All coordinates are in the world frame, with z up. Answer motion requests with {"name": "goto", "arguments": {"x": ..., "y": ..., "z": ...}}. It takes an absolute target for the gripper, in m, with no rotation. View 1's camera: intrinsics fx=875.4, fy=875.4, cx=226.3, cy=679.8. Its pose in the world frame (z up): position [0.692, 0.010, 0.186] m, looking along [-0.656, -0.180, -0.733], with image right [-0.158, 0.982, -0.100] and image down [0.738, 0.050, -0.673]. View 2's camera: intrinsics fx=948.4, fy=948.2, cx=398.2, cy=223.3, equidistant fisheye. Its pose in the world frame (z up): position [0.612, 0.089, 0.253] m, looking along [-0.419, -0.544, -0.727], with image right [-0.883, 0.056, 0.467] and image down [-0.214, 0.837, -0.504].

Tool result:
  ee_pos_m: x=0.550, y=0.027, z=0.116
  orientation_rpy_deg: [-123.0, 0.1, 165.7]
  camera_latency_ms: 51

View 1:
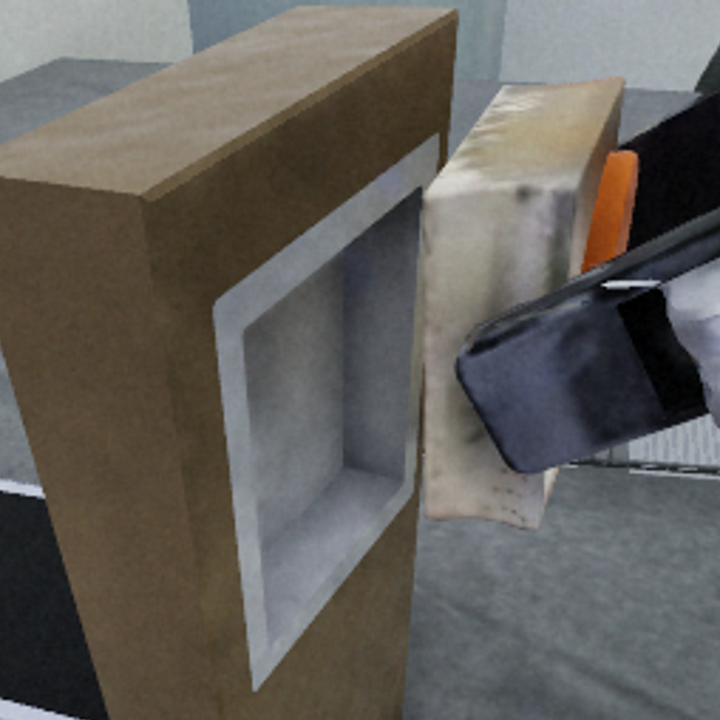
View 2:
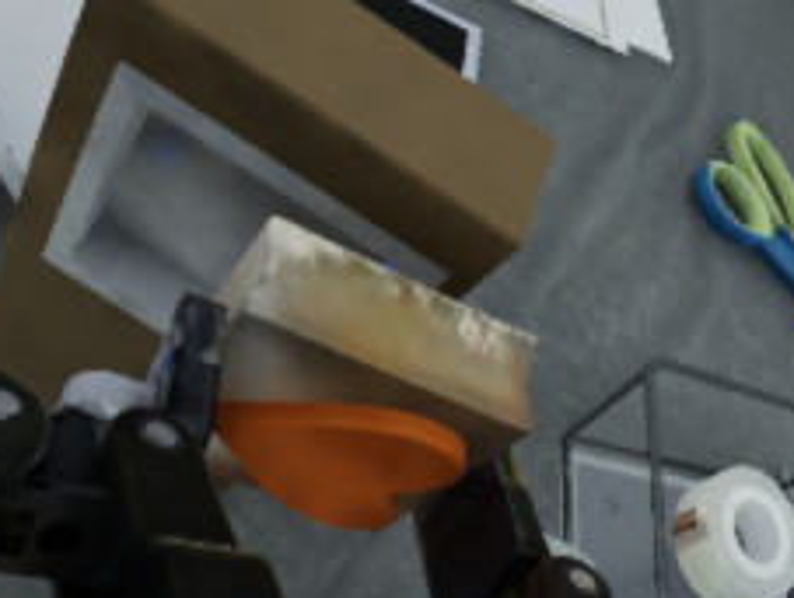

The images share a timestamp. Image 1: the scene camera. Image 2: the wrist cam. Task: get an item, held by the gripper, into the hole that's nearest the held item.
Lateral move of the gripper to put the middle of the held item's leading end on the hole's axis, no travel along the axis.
{"name": "goto", "arguments": {"x": 0.573, "y": 0.017, "z": 0.107}}
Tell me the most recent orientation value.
[-123.0, 0.1, 165.7]
